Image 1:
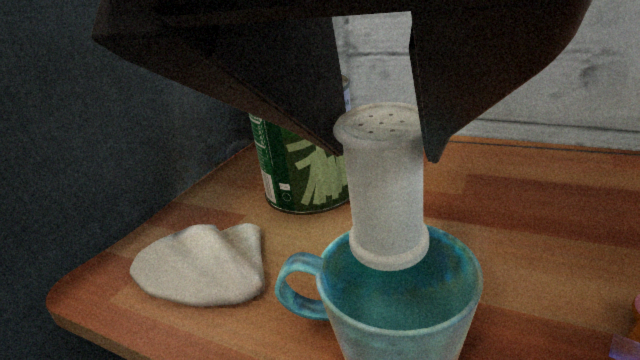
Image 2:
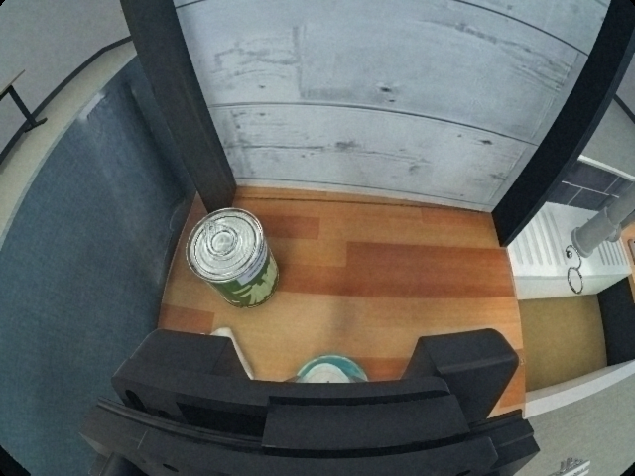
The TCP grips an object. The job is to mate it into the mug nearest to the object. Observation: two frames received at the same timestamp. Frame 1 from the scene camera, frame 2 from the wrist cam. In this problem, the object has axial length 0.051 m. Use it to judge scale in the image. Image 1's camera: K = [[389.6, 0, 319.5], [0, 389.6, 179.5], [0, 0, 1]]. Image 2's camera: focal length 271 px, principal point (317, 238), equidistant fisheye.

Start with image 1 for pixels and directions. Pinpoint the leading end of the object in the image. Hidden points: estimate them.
(388, 242)
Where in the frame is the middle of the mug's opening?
(395, 266)
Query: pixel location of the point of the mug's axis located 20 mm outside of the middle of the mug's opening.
(394, 221)
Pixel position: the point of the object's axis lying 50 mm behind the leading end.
(381, 124)
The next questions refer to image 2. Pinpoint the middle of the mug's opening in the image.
(331, 392)
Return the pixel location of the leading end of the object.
(325, 382)
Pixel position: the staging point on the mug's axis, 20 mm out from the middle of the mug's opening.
(331, 394)
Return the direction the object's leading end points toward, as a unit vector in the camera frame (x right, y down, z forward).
[0.03, 0.41, 0.91]
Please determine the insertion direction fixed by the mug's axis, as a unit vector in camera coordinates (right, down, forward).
[0.04, 0.49, 0.87]
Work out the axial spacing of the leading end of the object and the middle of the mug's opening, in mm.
4 mm
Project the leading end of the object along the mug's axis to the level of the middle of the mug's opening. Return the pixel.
(325, 382)
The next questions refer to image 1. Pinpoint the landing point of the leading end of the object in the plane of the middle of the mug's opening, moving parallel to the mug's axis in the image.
(389, 250)
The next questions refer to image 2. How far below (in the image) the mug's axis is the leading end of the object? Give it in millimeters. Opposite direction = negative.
-8
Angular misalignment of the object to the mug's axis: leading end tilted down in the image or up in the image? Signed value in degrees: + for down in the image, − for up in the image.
-5
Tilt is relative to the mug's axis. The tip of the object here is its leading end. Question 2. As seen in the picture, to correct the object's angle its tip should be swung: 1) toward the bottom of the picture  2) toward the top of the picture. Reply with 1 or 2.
1
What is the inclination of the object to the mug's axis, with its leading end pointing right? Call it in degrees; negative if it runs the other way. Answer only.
0
